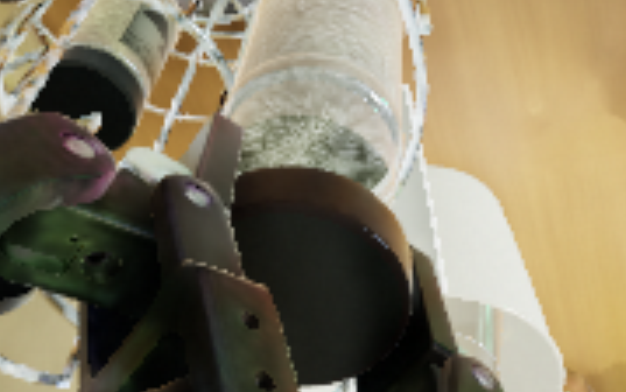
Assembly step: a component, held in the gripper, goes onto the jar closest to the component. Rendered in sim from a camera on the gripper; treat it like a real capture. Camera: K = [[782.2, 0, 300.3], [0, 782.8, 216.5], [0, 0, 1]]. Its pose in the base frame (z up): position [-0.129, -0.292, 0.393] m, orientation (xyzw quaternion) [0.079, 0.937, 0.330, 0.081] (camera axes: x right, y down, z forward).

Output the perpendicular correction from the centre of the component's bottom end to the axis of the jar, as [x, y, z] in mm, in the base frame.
[0.9, -0.5, 0.0]
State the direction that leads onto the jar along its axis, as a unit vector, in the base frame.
[0.00, 0.00, -1.00]
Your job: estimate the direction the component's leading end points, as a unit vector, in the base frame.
[0.02, 0.08, -1.00]
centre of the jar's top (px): [308, 155]
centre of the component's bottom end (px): [296, 262]
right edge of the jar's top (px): [401, 169]
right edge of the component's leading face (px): [408, 279]
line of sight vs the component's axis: 38 degrees
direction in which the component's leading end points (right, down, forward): [0.09, -0.57, 0.82]
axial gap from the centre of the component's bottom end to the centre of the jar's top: 36.2 mm
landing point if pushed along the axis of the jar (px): [312, 156]
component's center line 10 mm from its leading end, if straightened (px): [290, 298]
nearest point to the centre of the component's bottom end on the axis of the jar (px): [291, 260]
